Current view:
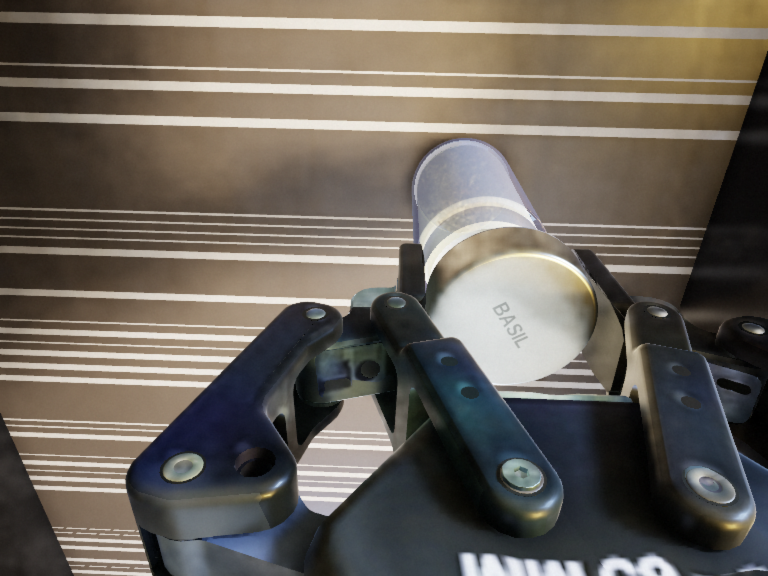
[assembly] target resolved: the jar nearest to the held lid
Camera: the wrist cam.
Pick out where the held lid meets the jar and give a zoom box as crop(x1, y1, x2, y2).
crop(400, 100, 710, 410)
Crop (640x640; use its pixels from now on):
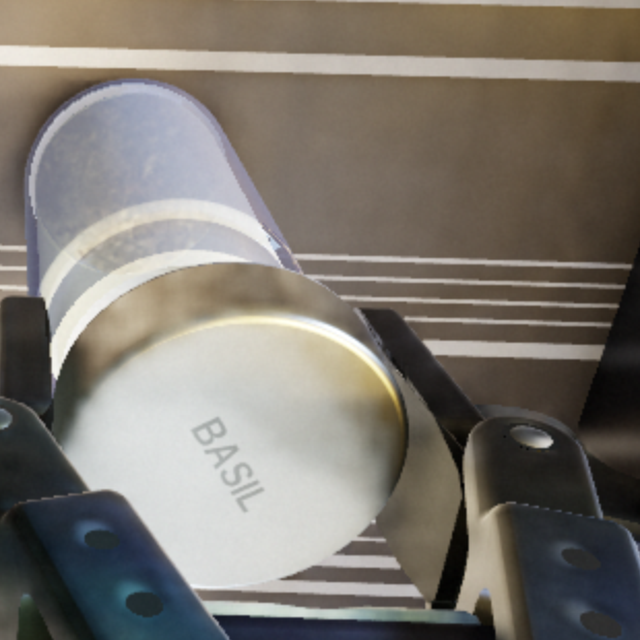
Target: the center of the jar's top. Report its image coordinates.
(170, 338)
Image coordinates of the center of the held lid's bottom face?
(213, 404)
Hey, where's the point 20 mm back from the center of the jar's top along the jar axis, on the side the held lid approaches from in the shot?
(188, 404)
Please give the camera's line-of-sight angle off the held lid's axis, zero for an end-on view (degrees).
36°
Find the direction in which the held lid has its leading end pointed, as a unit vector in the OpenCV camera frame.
[0.02, -0.55, 0.83]
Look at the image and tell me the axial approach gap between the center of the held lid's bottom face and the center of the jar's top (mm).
21.3 mm
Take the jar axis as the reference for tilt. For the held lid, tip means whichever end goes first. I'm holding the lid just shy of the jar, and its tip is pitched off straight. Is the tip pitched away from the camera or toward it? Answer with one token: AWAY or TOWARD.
TOWARD
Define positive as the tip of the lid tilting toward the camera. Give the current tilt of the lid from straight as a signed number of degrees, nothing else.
4
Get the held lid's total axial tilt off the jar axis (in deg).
4°
